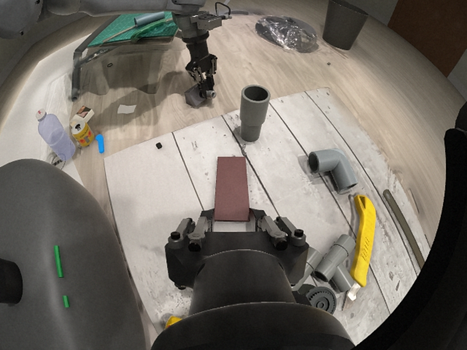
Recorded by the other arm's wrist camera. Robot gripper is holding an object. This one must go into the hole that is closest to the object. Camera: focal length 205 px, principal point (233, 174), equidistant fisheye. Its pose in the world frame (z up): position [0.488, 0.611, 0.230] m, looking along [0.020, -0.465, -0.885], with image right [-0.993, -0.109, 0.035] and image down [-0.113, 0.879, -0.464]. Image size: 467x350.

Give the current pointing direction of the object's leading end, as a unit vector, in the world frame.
[0.76, -0.50, -0.41]
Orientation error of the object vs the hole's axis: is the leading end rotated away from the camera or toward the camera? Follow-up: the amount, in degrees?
Toward, 11°
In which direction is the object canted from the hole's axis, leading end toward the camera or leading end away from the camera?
Toward
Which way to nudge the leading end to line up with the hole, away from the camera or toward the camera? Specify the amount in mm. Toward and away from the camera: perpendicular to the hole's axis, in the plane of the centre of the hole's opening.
Can't tell exactly from this view: probably between 16.0 mm toward and 1.0 mm toward. A closer look or another angle would help.
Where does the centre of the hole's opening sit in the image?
(203, 94)
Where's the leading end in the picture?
(204, 94)
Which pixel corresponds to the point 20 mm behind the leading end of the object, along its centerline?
(208, 94)
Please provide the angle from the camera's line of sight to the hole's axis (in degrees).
27°
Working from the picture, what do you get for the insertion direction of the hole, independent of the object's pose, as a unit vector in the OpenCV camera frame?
[-0.57, -0.39, 0.73]
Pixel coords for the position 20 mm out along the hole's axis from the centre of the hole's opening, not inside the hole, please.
(206, 94)
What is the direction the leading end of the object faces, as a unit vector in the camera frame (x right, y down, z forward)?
[-0.72, -0.34, 0.61]
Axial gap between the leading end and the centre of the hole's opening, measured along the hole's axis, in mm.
Can't tell exactly at this size: about 0 to 11 mm. A closer look would settle it.
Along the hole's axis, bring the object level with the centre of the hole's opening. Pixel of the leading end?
(204, 93)
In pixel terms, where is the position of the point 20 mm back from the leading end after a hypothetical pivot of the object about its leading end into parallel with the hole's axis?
(207, 94)
